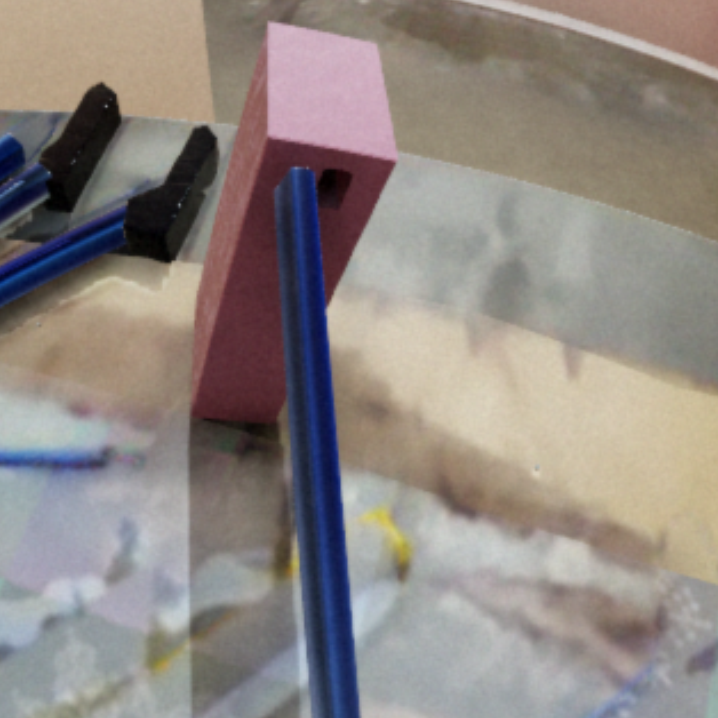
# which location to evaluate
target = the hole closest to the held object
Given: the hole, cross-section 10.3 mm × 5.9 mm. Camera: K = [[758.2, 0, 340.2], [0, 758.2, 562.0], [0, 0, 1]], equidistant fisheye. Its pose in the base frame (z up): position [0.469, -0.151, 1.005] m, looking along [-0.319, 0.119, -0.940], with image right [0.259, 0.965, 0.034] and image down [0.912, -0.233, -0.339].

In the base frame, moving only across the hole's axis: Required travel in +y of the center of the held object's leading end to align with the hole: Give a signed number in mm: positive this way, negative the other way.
7

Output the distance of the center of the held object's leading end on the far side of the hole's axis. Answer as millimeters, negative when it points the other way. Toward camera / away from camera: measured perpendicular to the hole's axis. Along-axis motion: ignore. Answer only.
-7

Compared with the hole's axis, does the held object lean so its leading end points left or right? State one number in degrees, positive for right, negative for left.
-1

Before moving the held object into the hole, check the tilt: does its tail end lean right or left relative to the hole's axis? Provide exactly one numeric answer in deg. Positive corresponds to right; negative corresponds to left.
1

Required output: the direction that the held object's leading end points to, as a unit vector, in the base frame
[-0.96, 0.16, 0.24]

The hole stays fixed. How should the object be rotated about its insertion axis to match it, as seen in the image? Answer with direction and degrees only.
counterclockwise 9 degrees

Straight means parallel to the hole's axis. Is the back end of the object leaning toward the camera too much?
No

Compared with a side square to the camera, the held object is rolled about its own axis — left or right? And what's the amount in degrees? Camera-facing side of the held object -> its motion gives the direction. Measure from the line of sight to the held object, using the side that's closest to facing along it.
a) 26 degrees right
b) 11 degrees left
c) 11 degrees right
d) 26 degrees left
a

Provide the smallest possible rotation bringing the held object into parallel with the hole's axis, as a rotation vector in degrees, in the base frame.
[-3, -14, -2]

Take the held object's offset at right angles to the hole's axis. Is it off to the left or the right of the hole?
left

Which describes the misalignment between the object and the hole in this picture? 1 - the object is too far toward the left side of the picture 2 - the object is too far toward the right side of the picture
1

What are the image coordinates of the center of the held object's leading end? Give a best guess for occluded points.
(293, 180)

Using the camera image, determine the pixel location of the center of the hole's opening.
(331, 189)

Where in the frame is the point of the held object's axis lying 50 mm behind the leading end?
(314, 447)

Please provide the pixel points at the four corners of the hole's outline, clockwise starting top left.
(324, 166), (355, 172), (338, 210), (309, 205)

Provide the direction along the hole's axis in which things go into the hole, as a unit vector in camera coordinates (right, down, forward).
[-0.06, -0.94, 0.34]

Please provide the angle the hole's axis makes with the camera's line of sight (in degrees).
42 degrees

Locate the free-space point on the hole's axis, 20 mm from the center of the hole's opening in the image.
(338, 265)

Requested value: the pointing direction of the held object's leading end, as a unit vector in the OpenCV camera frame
[-0.08, -0.99, 0.10]

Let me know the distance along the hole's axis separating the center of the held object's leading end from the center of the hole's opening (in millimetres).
5 mm

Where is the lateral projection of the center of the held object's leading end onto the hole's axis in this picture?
(333, 205)

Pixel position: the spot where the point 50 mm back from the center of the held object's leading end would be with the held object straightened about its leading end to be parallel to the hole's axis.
(303, 417)

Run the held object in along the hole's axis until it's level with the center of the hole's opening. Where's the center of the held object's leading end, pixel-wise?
(293, 165)
